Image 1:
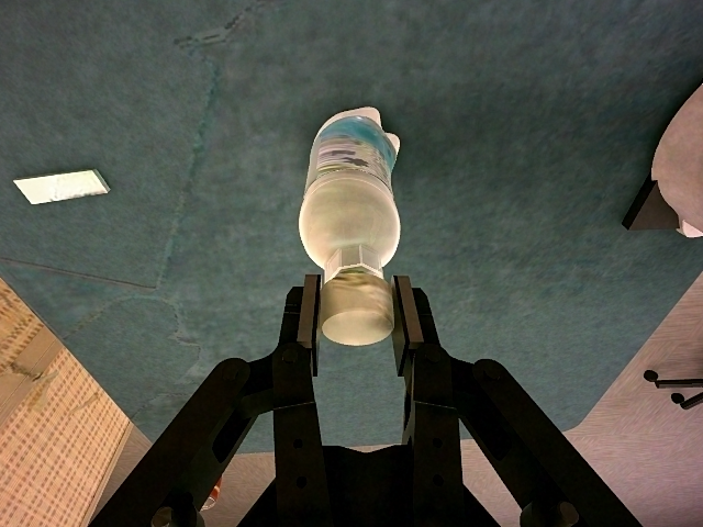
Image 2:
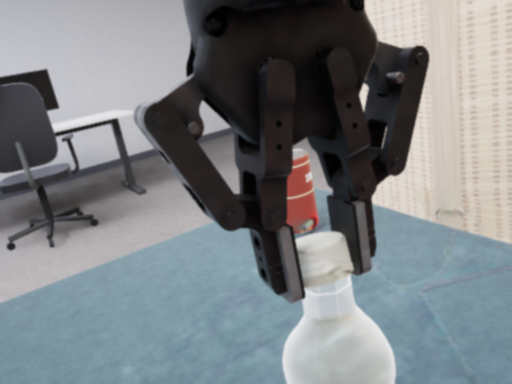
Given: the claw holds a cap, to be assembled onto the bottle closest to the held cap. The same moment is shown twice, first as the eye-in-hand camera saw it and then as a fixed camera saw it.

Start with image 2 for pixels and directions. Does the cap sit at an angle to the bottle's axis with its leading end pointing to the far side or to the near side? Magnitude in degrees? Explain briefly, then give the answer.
If it were straight, the cap would be seen about 61° from end-on
It's seen about 71° from end-on
Its back end leans 71 - 61 = 10° to the far side, so its leading end points to the near side
So: 10° to the near side

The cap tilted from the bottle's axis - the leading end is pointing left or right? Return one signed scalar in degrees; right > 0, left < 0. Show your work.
Leading end at (321, 274)
10 mm back along its center line: (316, 254)
If it were straight, that would be at (318, 255)
The difference has a component of 1.6 px left
At about 2.09 px/mm, that's 1.6 / 2.09 = 0.8 mm
Its back end leans asin(0.8 / 10) = 5° that way, so its leading end points right
So: 5
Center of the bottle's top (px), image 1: (356, 285)
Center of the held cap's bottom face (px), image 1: (356, 294)
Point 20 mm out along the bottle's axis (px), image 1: (358, 320)
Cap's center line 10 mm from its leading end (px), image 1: (356, 314)
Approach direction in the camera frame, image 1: [-0.03, -0.65, 0.76]
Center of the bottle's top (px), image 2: (325, 281)
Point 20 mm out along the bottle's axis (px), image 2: (319, 244)
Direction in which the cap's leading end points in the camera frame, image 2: [0.25, 0.96, 0.12]
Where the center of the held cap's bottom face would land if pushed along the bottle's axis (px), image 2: (321, 279)
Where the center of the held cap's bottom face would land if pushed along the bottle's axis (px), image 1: (356, 290)
